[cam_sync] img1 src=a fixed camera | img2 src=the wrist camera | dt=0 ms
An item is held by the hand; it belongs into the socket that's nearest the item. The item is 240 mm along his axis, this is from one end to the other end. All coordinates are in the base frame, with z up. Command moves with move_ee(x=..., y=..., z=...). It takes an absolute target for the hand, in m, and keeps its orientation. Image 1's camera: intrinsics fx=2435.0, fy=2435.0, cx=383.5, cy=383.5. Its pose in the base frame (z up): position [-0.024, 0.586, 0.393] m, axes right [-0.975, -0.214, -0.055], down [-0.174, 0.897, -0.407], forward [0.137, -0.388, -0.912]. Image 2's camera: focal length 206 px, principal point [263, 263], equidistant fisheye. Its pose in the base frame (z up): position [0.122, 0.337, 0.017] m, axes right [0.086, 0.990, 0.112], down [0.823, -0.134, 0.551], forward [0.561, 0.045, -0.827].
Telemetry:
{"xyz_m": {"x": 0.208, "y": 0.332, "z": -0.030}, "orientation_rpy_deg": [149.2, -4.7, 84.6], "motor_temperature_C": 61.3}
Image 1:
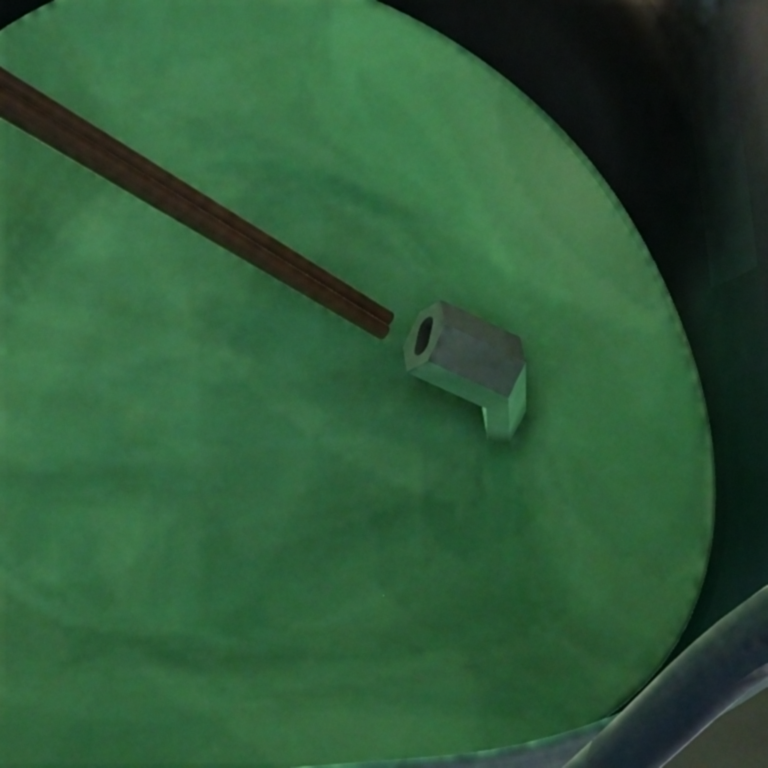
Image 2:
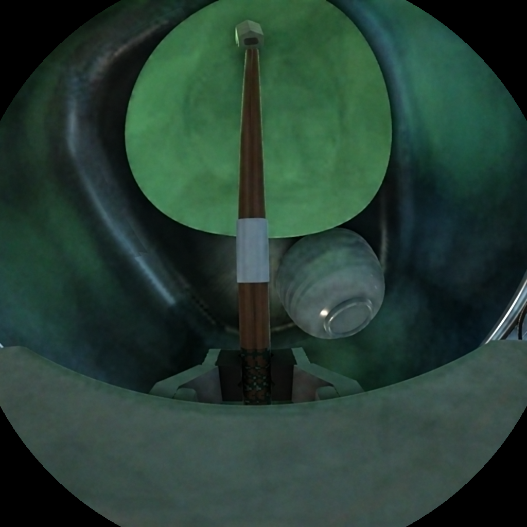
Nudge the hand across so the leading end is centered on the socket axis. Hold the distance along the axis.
move_ee(x=0.206, y=0.332, z=-0.027)
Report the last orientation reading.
[149.2, -4.7, 84.6]
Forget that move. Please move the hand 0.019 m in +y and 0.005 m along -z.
move_ee(x=0.208, y=0.351, z=-0.035)
